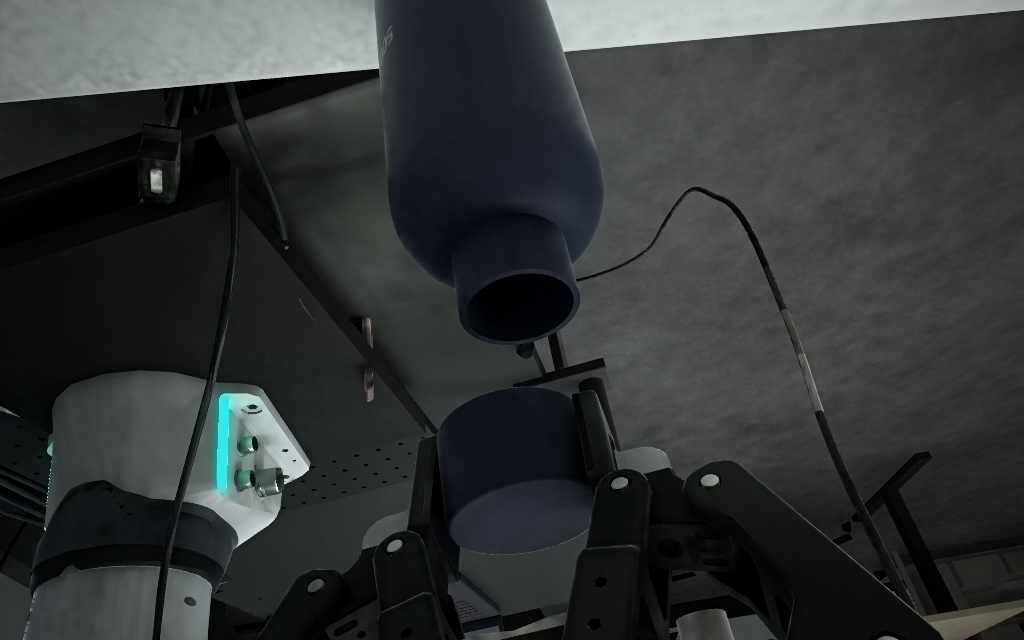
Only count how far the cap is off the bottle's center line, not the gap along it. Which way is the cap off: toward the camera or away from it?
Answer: Away from the camera, 12.8 mm.
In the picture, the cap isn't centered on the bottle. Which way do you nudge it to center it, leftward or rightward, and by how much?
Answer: Rightward, 9.2 mm
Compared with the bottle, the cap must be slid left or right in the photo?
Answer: Right
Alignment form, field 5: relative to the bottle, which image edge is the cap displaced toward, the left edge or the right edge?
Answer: Left edge
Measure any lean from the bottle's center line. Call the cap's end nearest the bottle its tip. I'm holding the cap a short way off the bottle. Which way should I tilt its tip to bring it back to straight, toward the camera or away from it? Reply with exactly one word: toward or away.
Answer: toward
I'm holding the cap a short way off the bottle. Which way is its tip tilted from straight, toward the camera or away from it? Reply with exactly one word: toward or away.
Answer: away
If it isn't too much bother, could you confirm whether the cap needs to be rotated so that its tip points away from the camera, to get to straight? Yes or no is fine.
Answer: No
